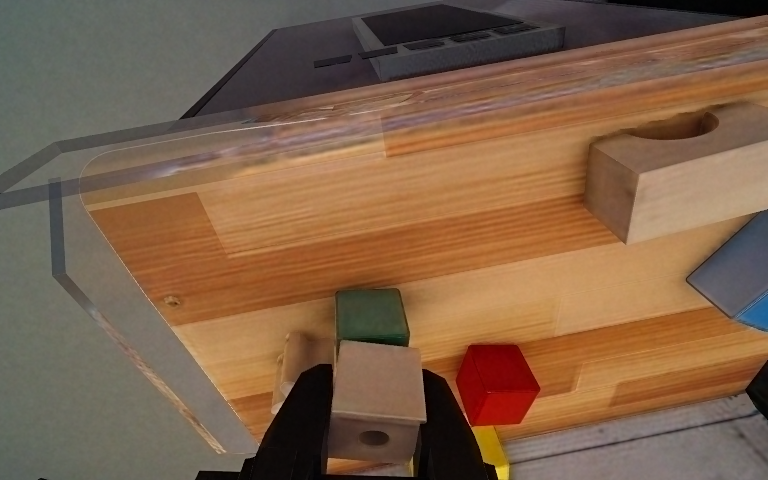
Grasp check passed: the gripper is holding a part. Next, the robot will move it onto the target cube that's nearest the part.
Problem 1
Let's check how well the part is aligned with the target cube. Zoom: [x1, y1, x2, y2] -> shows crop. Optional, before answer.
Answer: [300, 310, 470, 480]
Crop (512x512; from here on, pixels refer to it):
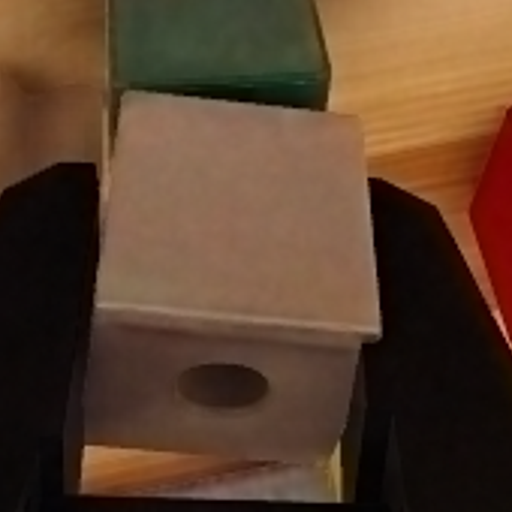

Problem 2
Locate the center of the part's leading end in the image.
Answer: (227, 172)

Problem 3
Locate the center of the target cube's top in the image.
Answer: (219, 156)

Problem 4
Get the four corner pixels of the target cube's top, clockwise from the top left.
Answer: (111, 89), (334, 76), (314, 215), (113, 230)

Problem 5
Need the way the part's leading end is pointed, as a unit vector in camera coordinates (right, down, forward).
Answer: [0.01, -0.57, 0.82]

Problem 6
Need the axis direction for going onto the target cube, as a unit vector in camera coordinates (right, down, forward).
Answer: [-0.12, -0.56, 0.82]

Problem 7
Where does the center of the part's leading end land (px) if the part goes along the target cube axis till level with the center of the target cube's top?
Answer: (223, 140)

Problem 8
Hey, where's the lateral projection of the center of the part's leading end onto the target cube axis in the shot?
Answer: (223, 188)

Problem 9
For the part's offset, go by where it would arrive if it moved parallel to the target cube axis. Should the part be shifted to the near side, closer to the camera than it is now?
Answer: No

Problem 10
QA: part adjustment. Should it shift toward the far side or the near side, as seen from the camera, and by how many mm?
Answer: Far side, 3.3 mm

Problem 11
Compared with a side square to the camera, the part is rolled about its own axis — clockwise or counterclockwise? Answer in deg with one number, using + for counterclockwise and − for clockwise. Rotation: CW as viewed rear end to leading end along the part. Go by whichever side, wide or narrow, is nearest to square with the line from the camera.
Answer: -7.1

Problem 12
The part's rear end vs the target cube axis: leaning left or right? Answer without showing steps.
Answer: Left

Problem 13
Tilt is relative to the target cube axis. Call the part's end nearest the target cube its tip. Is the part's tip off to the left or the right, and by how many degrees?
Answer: The right, 7.6°

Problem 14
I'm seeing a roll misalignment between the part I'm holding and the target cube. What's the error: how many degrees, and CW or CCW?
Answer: 5.7° CW

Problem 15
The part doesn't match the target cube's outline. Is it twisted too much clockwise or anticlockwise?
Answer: clockwise

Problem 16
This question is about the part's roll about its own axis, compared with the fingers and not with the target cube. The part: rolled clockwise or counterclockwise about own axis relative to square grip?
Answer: Clockwise
